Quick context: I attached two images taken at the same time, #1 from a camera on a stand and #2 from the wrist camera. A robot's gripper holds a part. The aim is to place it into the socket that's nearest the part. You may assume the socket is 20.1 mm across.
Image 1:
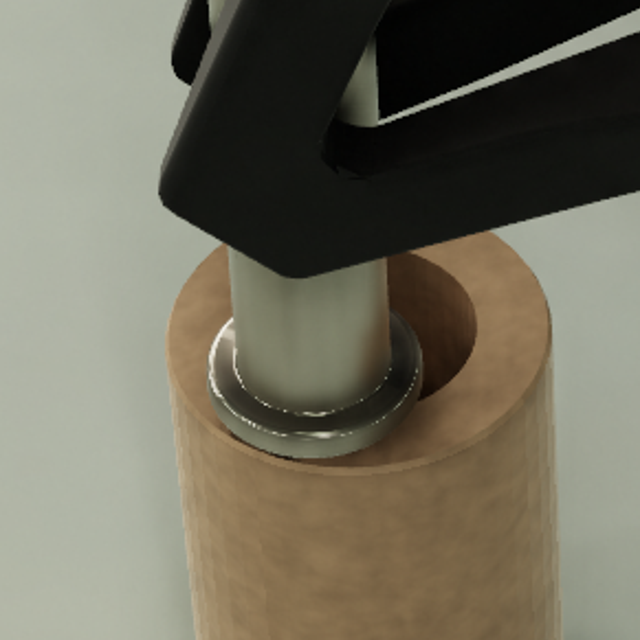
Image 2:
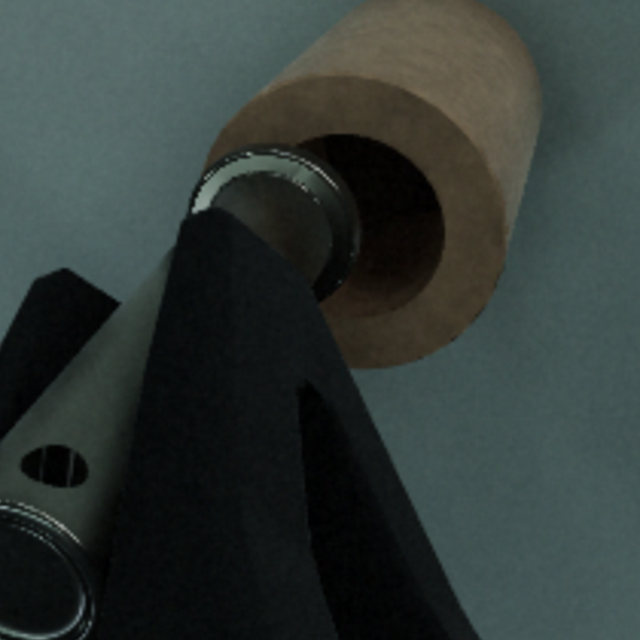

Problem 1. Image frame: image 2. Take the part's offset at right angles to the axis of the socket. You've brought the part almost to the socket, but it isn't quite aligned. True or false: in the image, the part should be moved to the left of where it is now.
False
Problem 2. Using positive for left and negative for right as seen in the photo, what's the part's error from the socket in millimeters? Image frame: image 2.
+7.4 mm
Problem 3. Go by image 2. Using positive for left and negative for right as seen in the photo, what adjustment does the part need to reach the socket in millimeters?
-7.4 mm
